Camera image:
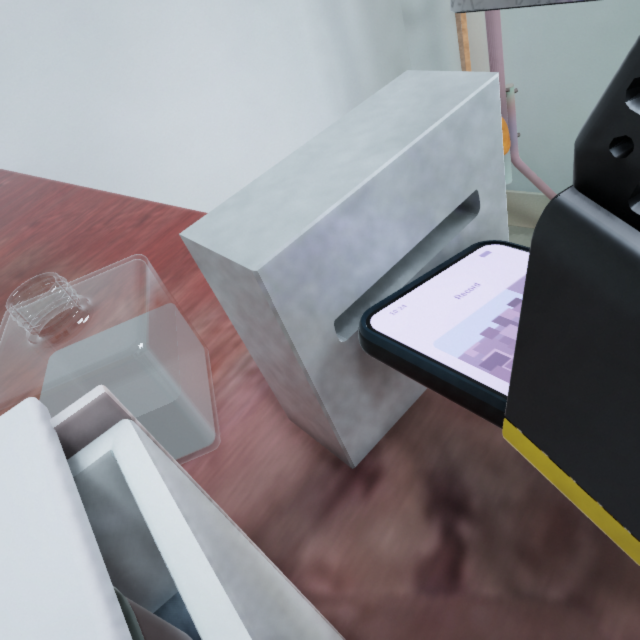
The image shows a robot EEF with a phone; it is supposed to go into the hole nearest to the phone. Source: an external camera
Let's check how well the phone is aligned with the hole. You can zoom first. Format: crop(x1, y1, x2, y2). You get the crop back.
crop(280, 130, 580, 430)
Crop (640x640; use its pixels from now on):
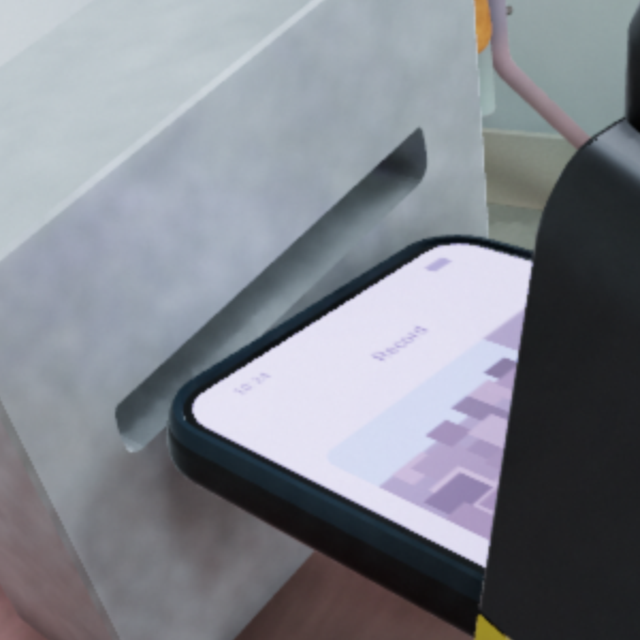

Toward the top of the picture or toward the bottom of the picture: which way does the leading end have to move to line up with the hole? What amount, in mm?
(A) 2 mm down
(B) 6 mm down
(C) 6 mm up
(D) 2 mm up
C

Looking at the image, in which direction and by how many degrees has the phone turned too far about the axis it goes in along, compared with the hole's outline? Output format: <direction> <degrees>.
clockwise 14

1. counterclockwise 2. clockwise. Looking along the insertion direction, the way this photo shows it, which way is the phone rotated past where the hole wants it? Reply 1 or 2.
2

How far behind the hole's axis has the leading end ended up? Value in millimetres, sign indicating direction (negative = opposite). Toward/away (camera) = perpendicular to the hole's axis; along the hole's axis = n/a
+7
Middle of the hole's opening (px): (285, 281)
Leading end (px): (303, 328)
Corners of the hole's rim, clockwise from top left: (110, 411), (423, 122), (428, 175), (130, 460)
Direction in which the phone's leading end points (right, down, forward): [-0.66, -0.36, 0.67]
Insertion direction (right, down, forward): [-0.66, -0.35, 0.67]
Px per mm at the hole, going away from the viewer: 3.6
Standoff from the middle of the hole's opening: 2 mm
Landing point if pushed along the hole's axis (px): (294, 325)
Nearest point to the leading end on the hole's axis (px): (294, 284)
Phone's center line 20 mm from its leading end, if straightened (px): (408, 368)
